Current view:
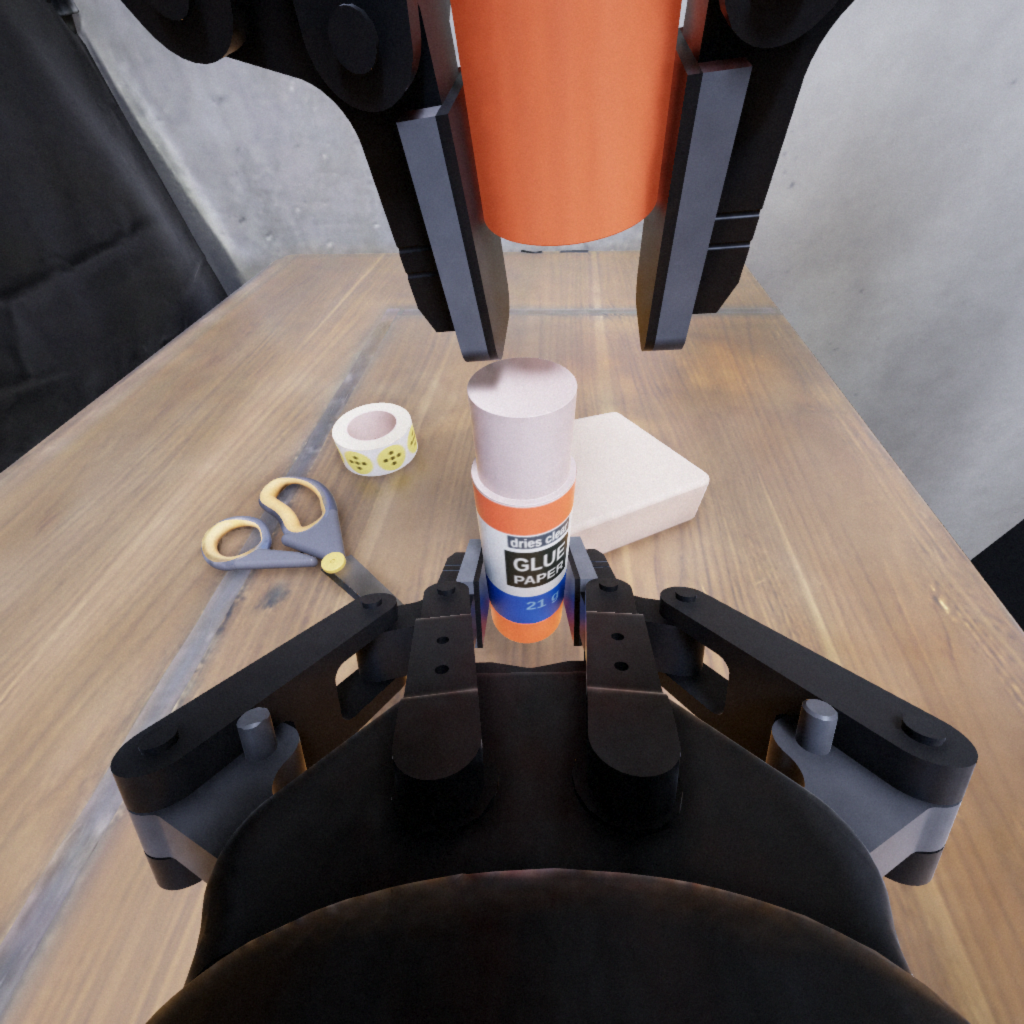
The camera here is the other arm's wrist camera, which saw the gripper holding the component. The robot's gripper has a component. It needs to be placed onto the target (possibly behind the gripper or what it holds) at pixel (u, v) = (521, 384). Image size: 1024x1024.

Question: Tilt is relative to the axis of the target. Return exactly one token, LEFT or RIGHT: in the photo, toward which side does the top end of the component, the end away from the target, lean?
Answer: LEFT

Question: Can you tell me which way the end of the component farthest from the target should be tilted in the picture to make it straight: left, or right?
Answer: Right

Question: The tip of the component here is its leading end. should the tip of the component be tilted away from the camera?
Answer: no

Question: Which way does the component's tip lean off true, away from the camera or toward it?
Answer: Away

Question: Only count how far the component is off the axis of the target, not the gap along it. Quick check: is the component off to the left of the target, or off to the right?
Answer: It's off to the right.
